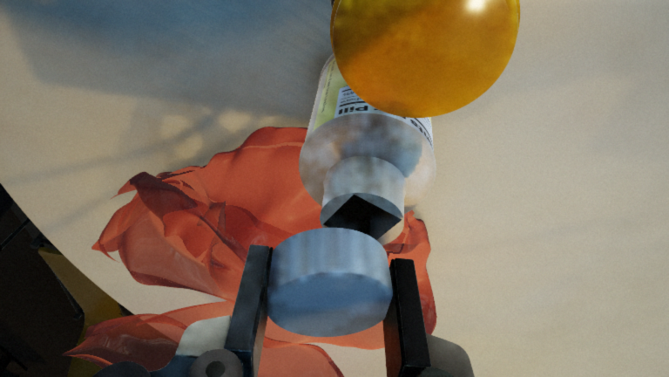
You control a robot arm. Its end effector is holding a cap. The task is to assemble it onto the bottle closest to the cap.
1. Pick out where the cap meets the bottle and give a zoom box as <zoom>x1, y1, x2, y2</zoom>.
<zoom>240, 80, 460, 300</zoom>
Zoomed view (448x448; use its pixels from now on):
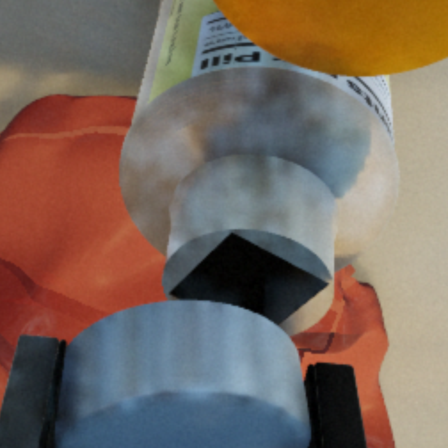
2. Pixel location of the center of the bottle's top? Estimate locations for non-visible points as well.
(247, 288)
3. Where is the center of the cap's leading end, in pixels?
(179, 377)
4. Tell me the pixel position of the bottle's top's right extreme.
(333, 299)
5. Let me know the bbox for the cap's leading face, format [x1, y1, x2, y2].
[56, 300, 300, 441]
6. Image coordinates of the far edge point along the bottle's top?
(239, 340)
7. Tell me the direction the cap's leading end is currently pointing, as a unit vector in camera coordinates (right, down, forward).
[-0.06, -0.71, 0.70]
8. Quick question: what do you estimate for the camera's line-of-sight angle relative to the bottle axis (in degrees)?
49.9
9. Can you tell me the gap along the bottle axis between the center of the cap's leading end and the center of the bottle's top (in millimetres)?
22
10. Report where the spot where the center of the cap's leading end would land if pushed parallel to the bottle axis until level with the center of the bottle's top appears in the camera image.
(193, 276)
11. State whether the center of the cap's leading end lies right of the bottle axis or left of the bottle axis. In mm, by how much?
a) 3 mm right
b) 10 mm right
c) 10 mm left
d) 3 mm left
c
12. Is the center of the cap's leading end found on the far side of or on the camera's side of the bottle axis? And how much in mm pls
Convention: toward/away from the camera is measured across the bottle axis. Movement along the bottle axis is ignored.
2 mm to the camera's side
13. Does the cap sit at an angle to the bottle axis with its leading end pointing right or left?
left
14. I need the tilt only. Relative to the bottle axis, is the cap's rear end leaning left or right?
right
